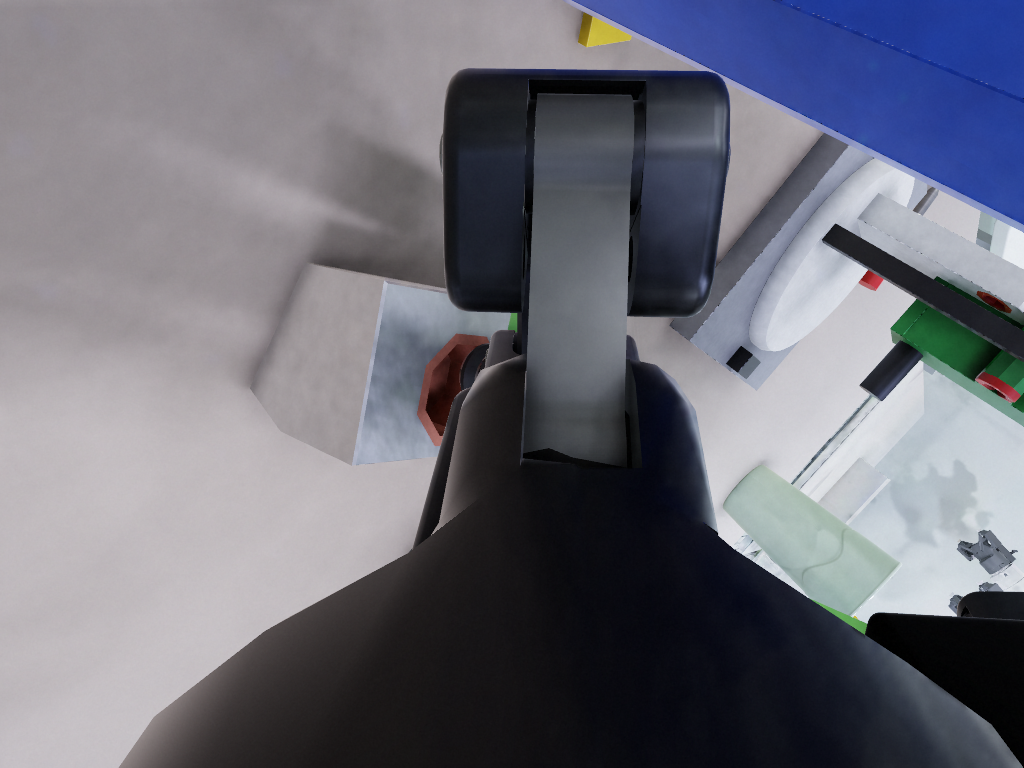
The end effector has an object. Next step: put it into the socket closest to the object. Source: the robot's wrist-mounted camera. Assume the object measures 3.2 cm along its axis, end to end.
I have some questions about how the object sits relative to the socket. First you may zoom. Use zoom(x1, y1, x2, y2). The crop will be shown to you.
zoom(330, 250, 580, 500)
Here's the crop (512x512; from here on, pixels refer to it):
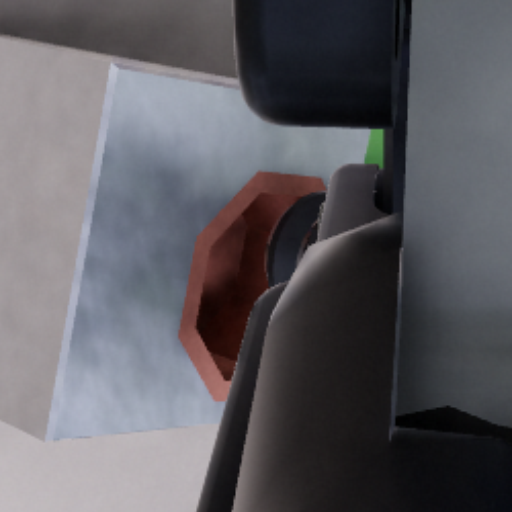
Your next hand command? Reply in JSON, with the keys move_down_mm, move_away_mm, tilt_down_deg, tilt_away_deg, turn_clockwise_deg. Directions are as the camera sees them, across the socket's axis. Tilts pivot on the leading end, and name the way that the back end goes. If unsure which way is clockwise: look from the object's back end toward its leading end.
{"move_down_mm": 6.2, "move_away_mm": -3.4, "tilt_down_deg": 0, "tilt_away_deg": 4, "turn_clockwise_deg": 0}
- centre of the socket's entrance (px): (268, 287)
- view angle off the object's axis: 47°
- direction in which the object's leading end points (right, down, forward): [-0.73, -0.23, 0.64]
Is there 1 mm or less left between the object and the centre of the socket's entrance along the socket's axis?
yes
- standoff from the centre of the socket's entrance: 1 mm
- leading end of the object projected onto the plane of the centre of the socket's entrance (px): (298, 248)
